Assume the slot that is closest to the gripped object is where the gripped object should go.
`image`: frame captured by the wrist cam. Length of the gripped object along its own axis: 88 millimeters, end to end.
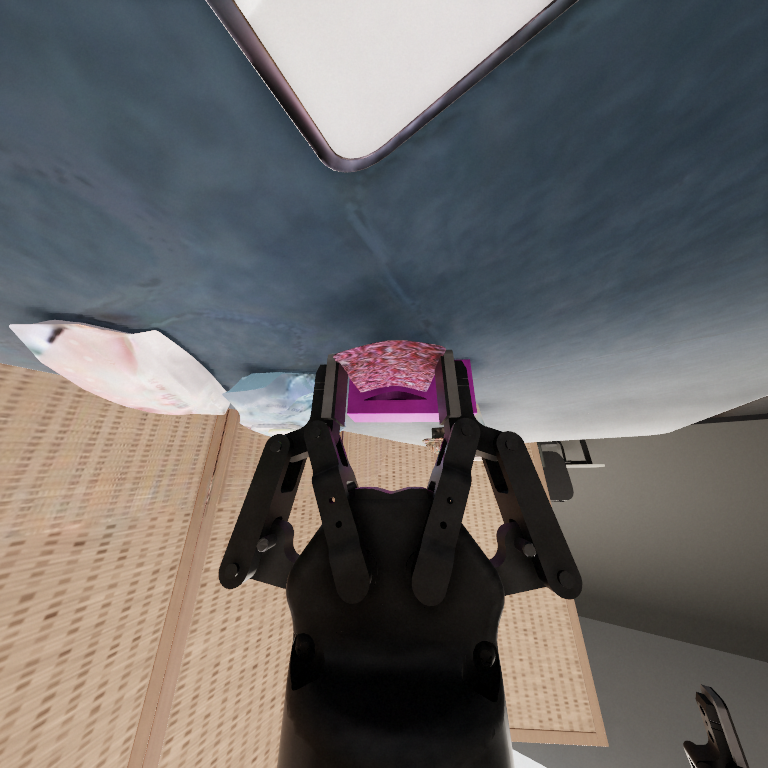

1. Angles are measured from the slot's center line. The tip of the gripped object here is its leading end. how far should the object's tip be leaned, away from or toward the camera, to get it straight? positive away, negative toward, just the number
-6.3°
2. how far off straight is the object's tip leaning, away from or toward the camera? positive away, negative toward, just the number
+6.3°
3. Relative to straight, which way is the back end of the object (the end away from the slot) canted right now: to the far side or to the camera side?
Camera side
